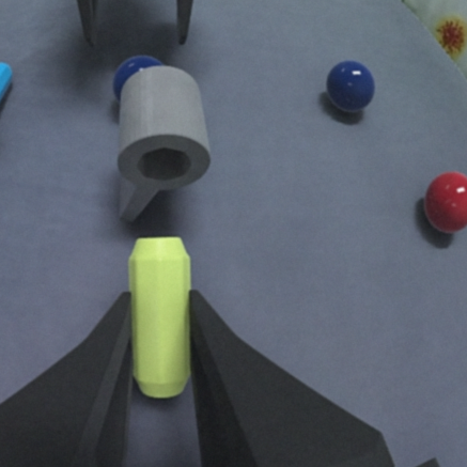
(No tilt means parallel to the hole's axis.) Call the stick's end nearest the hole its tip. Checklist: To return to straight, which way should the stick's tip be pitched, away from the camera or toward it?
The tip should be pitched 23° away from the camera.
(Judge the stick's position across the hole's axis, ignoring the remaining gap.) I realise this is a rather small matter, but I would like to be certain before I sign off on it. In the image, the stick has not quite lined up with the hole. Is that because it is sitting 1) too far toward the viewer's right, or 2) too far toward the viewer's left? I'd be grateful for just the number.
2
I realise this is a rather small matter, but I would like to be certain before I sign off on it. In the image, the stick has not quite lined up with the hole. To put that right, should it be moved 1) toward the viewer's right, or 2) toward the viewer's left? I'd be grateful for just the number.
1
